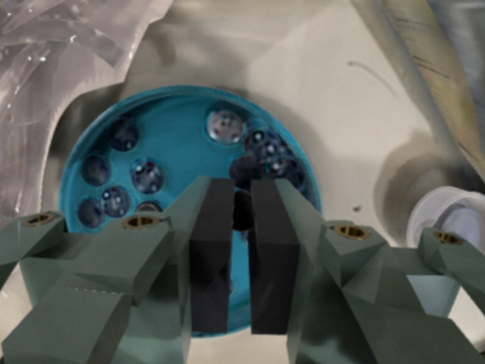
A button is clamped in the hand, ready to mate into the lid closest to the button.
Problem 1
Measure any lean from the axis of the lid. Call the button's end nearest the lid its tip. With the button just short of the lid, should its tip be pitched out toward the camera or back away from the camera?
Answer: Out toward the camera
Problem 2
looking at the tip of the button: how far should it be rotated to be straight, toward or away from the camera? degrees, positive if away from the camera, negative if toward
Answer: -10°
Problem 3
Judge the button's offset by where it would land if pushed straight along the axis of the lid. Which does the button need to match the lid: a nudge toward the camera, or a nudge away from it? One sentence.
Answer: It needs a nudge away from the camera.
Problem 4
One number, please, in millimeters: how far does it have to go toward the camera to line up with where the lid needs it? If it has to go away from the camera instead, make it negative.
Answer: -14.0 mm
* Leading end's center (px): (241,210)
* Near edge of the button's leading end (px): (246,191)
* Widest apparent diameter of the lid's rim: 259 px
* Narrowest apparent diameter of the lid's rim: 241 px
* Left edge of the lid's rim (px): (60,202)
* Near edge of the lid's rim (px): (212,93)
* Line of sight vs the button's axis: 8 deg
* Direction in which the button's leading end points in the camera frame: [0.03, -0.24, 0.97]
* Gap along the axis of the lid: 3.9 mm
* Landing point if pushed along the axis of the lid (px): (241,207)
